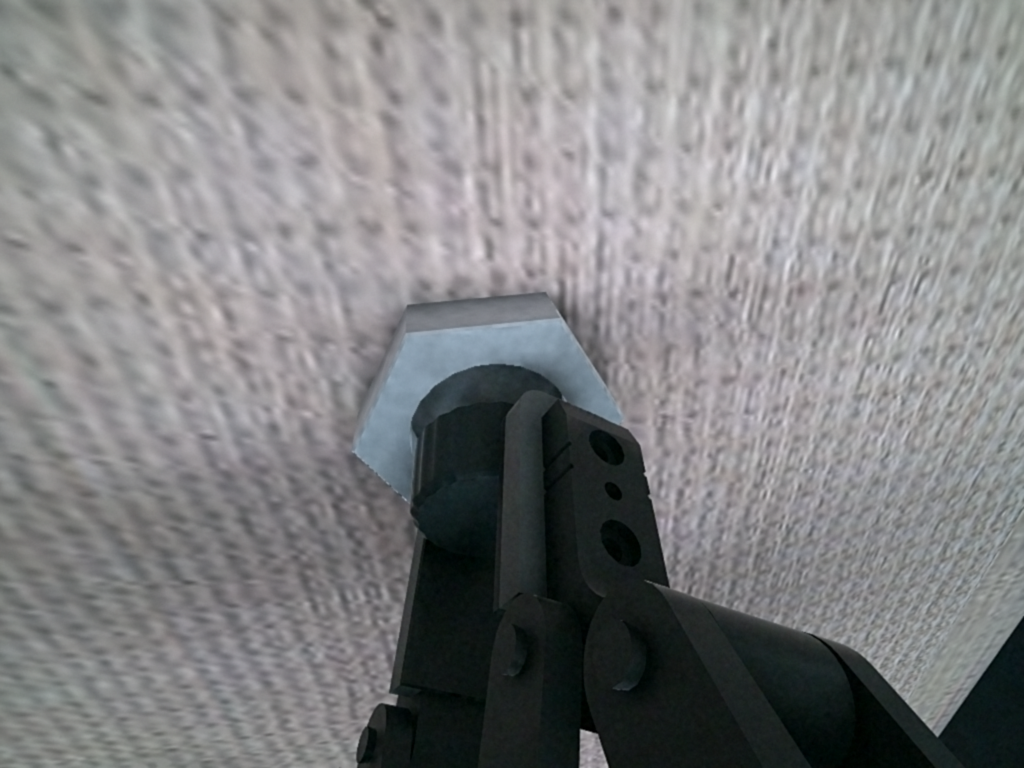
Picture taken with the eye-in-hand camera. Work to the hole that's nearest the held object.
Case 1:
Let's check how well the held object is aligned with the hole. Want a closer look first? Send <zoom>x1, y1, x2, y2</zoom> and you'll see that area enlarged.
<zoom>330, 330, 650, 650</zoom>
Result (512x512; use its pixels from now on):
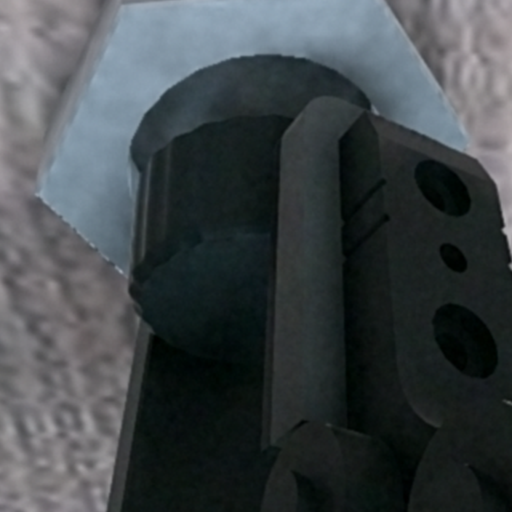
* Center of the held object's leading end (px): (261,199)
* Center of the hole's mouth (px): (259,168)
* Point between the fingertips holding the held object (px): (292,269)
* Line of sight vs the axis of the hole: 37°
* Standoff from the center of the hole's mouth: 6.3 mm
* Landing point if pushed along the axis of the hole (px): (255,170)
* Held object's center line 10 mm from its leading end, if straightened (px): (271,252)
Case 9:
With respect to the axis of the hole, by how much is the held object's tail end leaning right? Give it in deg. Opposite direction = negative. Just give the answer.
-8
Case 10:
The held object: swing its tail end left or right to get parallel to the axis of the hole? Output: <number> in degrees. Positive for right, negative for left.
+8
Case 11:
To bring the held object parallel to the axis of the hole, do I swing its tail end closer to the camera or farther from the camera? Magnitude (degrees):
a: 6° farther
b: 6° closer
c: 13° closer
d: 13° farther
c
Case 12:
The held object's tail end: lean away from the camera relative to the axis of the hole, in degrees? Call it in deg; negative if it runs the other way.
+13
